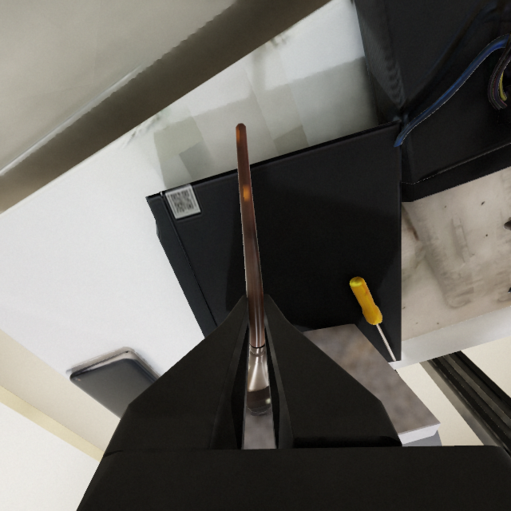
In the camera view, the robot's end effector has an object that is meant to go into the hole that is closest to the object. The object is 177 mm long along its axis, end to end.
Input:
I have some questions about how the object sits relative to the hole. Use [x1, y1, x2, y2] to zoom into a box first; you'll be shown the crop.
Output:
[220, 340, 330, 450]
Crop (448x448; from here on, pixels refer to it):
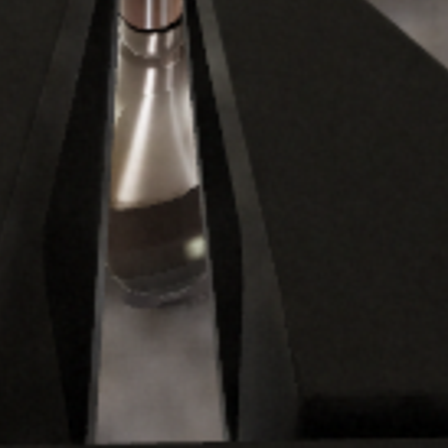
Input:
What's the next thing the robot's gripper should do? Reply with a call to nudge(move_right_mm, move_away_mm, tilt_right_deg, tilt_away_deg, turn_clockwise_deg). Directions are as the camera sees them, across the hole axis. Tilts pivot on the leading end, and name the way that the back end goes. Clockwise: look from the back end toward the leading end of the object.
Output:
nudge(1.5, 3.7, 2, 1, 0)
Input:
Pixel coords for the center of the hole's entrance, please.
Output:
[181, 283]
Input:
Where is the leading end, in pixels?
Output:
[173, 291]
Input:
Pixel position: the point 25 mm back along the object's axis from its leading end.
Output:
[167, 203]
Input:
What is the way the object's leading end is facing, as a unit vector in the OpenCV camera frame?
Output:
[0.05, 0.90, 0.43]
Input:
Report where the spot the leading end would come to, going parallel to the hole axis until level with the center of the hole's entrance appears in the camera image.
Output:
[173, 305]
